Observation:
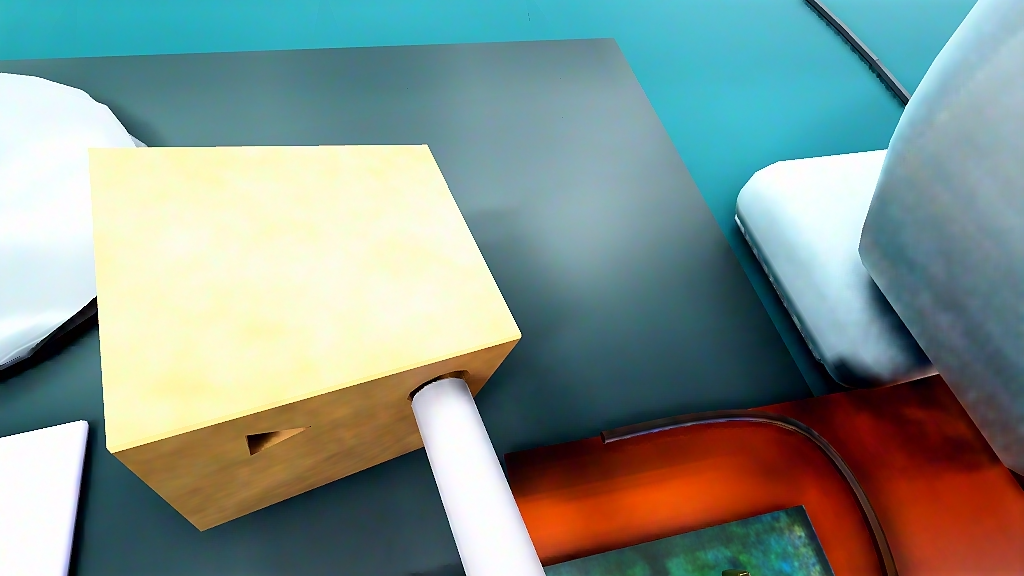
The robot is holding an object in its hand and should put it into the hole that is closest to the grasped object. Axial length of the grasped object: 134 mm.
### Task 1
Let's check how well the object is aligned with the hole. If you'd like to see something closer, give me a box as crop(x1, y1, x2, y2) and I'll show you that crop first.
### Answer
crop(240, 266, 550, 576)
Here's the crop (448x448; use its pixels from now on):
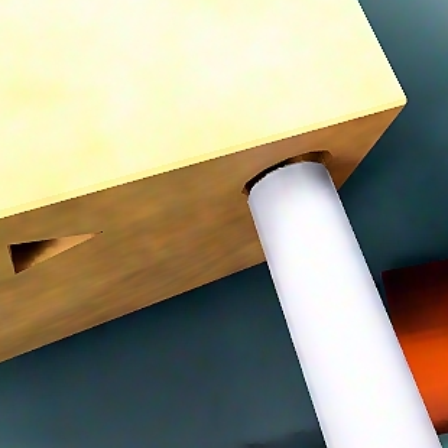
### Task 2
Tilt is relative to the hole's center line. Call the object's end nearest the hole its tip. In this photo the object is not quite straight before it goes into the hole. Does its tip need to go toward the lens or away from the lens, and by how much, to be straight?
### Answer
Toward the lens, 9°
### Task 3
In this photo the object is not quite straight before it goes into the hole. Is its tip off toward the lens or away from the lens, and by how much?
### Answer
Away from the lens, 9°
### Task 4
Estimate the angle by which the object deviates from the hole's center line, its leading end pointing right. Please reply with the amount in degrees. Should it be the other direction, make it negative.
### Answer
+1
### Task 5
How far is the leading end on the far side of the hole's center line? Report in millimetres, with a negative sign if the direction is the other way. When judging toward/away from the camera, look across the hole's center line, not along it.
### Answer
0
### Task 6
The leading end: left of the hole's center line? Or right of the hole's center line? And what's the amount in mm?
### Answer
0 mm
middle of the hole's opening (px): [288, 173]
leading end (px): [287, 181]
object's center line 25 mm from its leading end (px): [367, 401]
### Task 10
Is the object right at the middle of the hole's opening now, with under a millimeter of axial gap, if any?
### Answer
yes
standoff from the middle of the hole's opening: 1 mm
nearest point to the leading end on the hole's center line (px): [291, 181]
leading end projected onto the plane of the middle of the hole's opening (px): [284, 174]
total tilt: 9°
